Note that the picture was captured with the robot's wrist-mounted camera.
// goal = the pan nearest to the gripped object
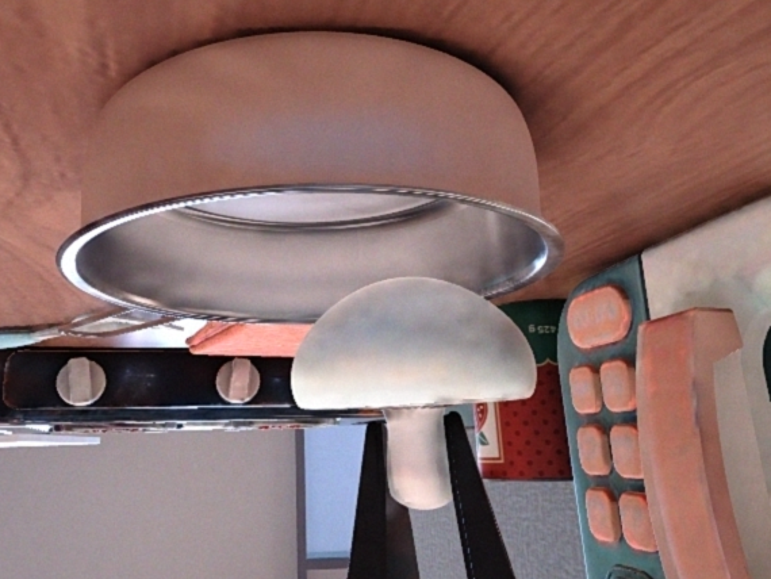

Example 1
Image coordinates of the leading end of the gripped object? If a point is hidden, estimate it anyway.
(404, 278)
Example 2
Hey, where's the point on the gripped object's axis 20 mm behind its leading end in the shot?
(411, 382)
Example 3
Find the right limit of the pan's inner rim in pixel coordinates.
(541, 270)
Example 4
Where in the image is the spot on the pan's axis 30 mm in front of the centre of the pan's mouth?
(318, 428)
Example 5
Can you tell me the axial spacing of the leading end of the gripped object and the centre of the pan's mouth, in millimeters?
2.3 mm
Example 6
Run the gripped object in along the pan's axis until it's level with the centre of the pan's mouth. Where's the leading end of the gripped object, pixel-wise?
(403, 266)
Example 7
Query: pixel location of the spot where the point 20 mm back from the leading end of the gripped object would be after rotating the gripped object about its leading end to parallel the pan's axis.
(411, 381)
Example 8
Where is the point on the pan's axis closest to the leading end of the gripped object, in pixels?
(314, 291)
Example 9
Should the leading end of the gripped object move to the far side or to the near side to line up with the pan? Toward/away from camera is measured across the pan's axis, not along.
far side
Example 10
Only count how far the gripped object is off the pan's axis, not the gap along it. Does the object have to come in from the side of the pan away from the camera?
No
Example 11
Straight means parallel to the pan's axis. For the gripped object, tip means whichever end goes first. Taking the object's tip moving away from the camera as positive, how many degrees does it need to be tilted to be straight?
5°
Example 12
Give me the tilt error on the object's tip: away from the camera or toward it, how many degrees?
Toward the camera, 5°
